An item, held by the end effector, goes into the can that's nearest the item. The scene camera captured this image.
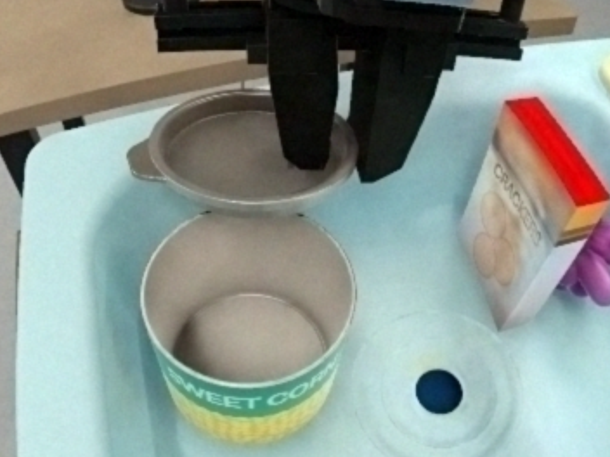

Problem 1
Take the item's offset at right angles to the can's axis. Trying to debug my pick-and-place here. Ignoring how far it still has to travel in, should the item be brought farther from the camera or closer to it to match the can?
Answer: Closer
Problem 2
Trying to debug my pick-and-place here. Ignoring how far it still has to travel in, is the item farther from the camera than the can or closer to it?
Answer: Farther
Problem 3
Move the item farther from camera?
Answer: No
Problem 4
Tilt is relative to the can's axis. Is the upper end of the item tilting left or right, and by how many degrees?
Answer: Right, 3 degrees
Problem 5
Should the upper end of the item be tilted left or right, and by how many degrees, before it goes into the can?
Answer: Left, 3 degrees
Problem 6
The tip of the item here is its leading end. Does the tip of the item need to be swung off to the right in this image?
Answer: Yes.
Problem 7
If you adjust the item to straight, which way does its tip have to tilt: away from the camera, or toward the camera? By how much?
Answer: Away from the camera, 9 degrees
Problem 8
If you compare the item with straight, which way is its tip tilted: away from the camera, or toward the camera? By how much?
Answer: Toward the camera, 9 degrees
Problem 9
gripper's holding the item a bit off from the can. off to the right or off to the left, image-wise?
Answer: to the right
